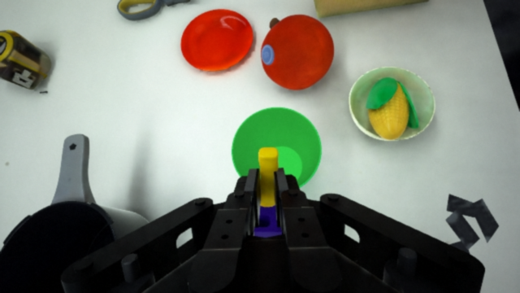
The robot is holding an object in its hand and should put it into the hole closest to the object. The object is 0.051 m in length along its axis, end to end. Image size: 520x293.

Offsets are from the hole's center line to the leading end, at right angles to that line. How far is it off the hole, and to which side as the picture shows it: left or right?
4.1 mm to the right

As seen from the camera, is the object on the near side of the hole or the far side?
far

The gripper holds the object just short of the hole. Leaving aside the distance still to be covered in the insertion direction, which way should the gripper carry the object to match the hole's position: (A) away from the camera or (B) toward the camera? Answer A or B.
B
